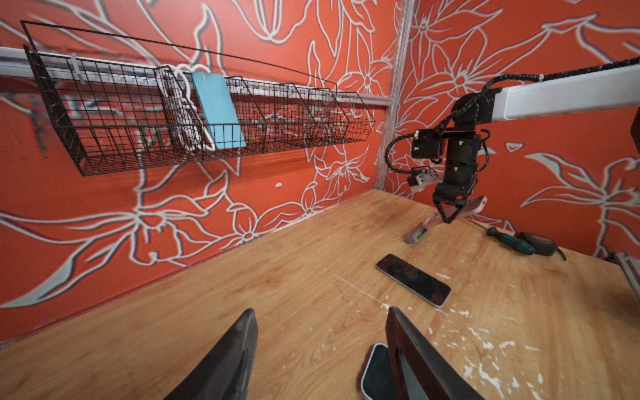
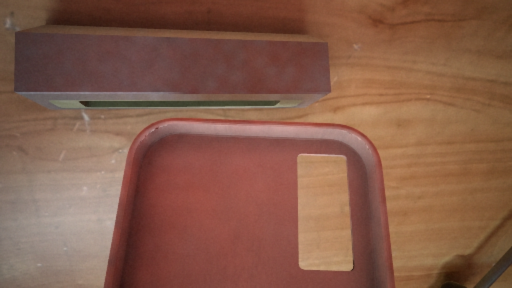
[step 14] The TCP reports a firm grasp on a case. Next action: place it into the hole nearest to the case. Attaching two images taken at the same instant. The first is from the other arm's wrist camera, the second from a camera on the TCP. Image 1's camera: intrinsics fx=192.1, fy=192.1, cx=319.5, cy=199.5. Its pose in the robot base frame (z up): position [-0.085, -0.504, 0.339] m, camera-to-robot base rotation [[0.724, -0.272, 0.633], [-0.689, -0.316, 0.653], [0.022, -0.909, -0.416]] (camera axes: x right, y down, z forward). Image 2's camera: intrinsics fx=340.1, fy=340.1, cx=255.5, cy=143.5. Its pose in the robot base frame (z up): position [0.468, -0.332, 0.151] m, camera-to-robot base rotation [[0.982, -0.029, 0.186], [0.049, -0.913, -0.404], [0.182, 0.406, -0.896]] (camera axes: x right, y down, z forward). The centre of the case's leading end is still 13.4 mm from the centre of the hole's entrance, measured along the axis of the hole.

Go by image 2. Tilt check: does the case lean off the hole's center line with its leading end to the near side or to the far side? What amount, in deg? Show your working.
If it were straight, the case would be seen about 82° from end-on
It's seen about 66° from end-on
Its tail end leans 82 - 66 = 16° to the near side, so its leading end points to the far side
Answer: 16 deg to the far side
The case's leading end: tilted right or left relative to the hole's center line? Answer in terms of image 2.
Right
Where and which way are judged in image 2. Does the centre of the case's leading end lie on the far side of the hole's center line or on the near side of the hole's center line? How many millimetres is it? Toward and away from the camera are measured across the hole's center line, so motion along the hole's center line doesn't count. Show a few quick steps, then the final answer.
Image 2: leading end at [256, 125], hole at [185, 103]
Image 1: leading end at [426, 221], hole at [422, 233]
Let g be the gap along the axis, d the offset away from image 2's camera, and s the offset to the right in image 2
s ≈ 24.3 mm
In image 2 it looks 7.0 mm out along the axis: 0.98 g + 0.21 d - 0.02 s = 7.0
In image 1 it looks -34.9 mm across the axis (down is positive): 0.9 d - 0.43 s = -34.9
Solving: g = 13.5 mm, d = -27.2 mm
Answer: 27.2 mm to the near side
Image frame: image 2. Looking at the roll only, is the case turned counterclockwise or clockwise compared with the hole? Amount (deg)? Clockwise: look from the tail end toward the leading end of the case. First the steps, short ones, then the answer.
Across its leading end, its midline runs from [160, 122] to [350, 129]
Matched to the hole, that would run from [158, 115] to [344, 135]
So it's rolled about 10° counterclockwise
Answer: 10 deg counterclockwise
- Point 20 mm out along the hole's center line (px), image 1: [429, 233]
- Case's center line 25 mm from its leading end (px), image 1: [434, 218]
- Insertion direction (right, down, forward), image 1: [-0.61, 0.17, 0.77]
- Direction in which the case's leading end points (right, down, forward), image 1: [-0.41, 0.38, 0.83]
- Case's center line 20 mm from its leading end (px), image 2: [253, 187]
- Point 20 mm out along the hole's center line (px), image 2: [186, 154]
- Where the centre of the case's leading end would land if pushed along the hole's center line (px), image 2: [254, 84]
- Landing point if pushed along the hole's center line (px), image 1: [422, 221]
